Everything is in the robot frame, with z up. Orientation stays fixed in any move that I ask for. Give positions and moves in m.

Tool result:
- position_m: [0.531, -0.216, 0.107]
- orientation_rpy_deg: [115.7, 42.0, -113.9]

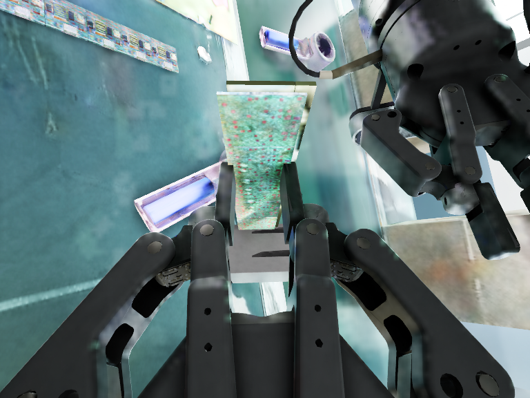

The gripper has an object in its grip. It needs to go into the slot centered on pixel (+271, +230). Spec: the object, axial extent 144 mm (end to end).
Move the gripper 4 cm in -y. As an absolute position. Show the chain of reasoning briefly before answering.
Now at [0.531, -0.216, 0.107]
Move by [0.000, -0.040, 0.000]
x: 0.531 + 0.000 = 0.531
y: -0.216 - 0.040 = -0.256
z: 0.107 + 0.000 = 0.107
Answer: [0.531, -0.256, 0.107]
